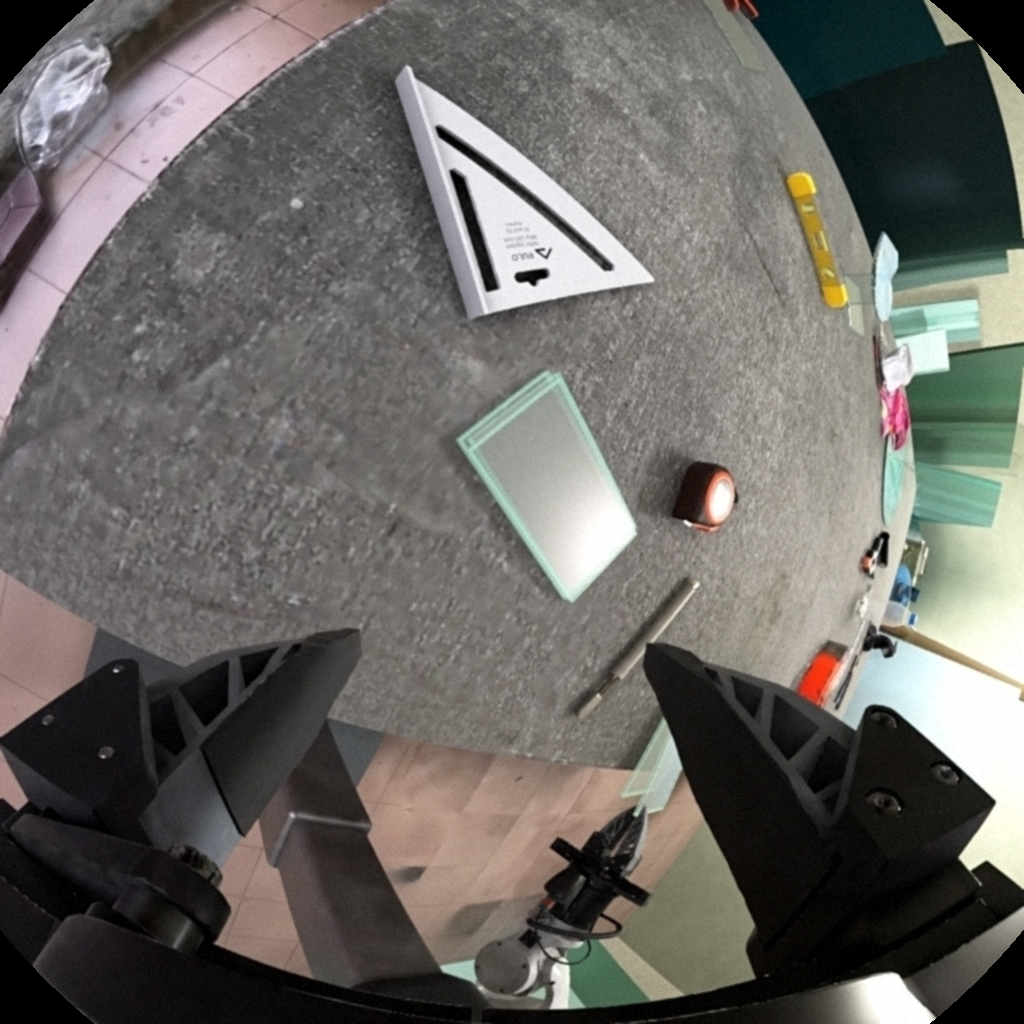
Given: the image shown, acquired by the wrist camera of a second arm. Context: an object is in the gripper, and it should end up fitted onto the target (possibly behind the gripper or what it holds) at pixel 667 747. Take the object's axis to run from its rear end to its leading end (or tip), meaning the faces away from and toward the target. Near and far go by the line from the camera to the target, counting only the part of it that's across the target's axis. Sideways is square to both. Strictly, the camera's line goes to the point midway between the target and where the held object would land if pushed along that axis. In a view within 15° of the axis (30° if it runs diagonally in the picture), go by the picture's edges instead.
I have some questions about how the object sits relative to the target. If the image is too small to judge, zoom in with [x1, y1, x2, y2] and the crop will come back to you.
[550, 620, 790, 860]
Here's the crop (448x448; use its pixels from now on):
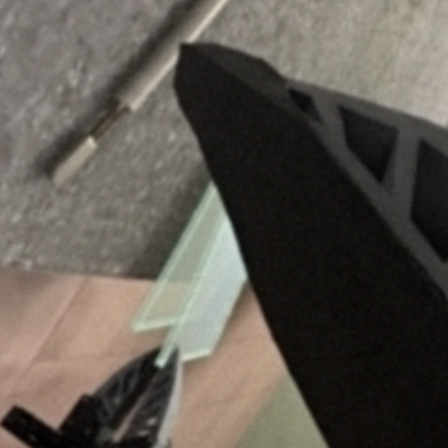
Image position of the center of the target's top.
(218, 238)
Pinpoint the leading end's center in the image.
(225, 260)
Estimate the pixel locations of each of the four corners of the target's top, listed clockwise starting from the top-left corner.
(239, 137), (294, 145), (198, 321), (132, 331)
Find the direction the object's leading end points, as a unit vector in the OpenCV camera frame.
[-0.66, -0.10, 0.74]
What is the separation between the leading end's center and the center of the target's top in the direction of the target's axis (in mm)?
18 mm
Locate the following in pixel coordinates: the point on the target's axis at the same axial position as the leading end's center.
(237, 250)
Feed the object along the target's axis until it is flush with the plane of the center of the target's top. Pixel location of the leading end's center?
(207, 248)
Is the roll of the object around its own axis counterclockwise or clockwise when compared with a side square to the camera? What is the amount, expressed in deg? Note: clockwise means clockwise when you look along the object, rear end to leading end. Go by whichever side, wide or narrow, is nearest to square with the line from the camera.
counterclockwise, 11°
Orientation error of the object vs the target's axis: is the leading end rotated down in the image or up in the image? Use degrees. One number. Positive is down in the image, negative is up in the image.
9
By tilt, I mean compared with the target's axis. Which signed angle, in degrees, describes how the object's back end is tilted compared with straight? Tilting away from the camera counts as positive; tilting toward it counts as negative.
+4°
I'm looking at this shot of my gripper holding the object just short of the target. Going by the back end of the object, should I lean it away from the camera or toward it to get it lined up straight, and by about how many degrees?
Toward the camera, 4°
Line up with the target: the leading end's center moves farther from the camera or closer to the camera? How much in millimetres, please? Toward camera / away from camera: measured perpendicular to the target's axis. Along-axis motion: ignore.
Unclear from this view: probably between 3 mm closer and 12 mm farther. A closer look or another angle would help.
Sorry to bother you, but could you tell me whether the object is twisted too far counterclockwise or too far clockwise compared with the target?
Clockwise
